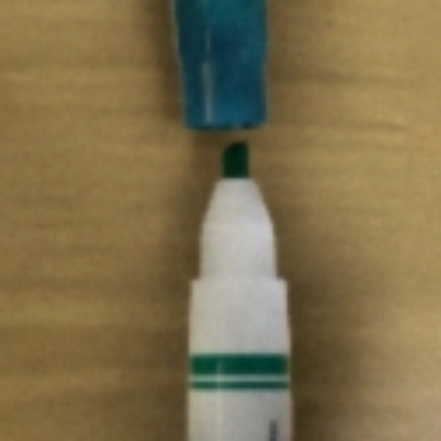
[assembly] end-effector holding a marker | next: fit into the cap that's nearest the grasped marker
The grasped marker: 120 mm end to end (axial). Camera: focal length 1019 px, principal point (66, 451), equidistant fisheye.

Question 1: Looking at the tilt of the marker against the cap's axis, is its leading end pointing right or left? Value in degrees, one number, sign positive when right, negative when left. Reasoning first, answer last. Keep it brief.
Leading end at (237, 140)
50 mm back along its center line: (241, 433)
If it were straight, that would be at (248, 426)
The difference has a component of 7.1 px left
At about 5.77 px/mm, that's 7.1 / 5.77 = 1.2 mm
Its tail end leans asin(1.2 / 50) = 1° that way, so its leading end points right
Answer: +1
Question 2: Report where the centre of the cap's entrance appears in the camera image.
(226, 127)
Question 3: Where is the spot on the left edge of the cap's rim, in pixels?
(188, 128)
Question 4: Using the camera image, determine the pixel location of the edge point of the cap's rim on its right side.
(264, 125)
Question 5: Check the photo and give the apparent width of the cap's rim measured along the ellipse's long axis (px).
77
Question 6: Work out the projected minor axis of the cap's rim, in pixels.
6
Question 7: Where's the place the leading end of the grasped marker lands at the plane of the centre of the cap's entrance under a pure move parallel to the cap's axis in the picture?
(236, 127)
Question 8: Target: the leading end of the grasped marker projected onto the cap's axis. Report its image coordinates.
(227, 139)
